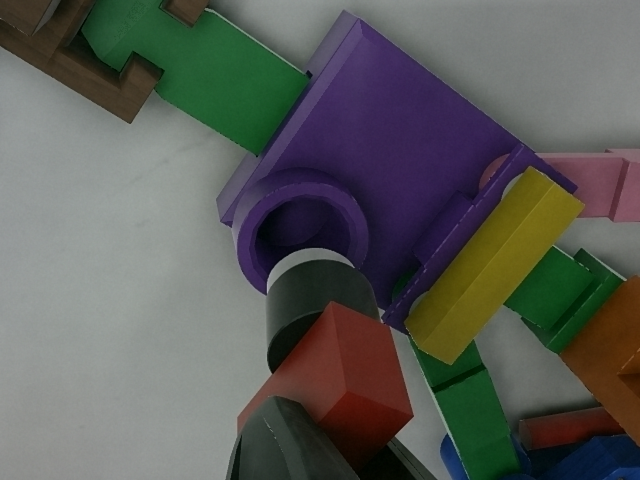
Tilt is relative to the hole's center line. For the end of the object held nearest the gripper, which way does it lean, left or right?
left

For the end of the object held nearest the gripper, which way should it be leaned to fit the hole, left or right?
right

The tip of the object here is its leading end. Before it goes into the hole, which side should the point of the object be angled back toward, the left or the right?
It should be angled back toward the left.

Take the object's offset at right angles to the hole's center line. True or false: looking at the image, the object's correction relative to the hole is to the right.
True

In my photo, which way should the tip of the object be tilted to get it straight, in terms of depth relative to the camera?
Away from the camera
